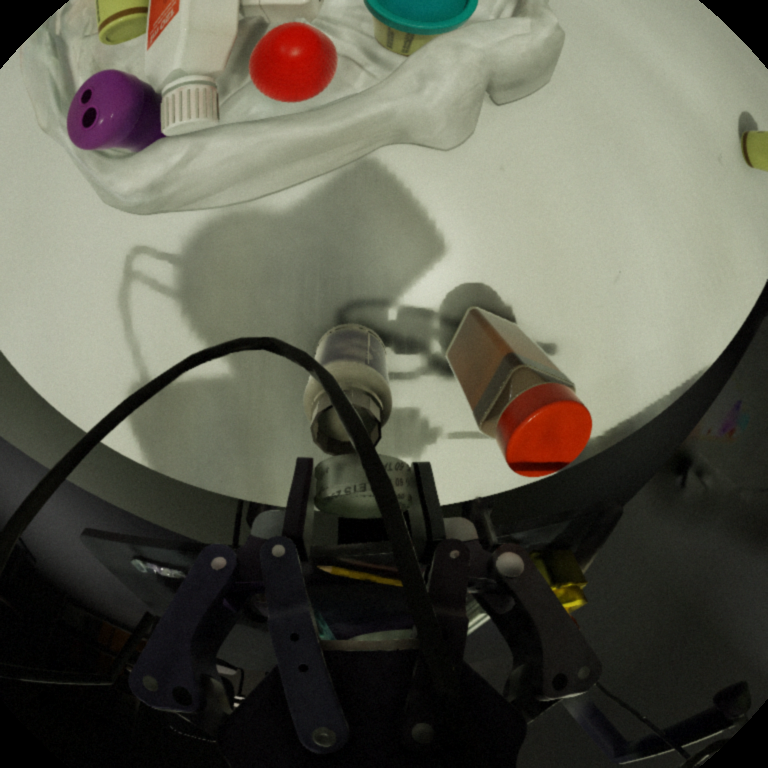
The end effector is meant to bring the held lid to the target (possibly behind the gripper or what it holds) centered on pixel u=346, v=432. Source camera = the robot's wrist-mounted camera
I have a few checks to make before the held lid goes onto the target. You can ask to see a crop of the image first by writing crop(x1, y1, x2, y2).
crop(280, 350, 480, 550)
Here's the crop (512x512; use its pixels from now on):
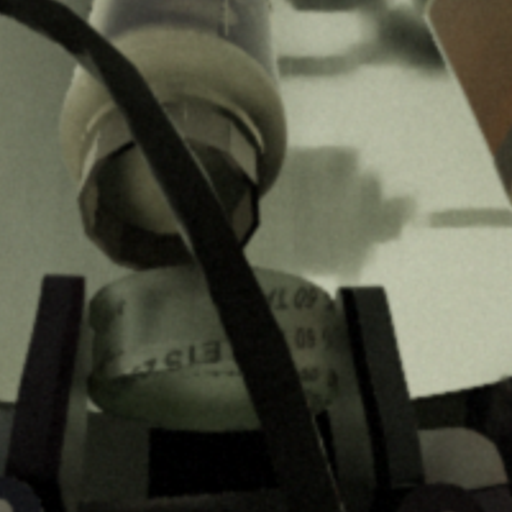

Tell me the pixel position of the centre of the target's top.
(169, 212)

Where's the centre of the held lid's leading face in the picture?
(212, 314)

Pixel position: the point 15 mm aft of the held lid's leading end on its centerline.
(212, 404)

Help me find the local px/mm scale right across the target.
5.5

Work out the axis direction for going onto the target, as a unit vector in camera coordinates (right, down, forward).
[-0.05, -0.52, 0.85]

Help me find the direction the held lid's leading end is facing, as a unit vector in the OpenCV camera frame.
[-0.03, -0.81, 0.59]

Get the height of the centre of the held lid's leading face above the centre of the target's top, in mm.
25.3 mm

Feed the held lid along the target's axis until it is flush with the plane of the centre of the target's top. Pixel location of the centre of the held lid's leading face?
(211, 214)

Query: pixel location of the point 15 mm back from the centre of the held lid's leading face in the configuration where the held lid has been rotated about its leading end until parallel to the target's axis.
(212, 386)

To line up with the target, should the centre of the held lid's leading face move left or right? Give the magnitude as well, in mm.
left, 7.8 mm

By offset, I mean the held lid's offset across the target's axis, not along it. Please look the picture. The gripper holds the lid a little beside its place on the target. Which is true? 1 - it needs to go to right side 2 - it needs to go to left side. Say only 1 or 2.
2

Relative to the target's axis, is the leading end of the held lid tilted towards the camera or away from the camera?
towards
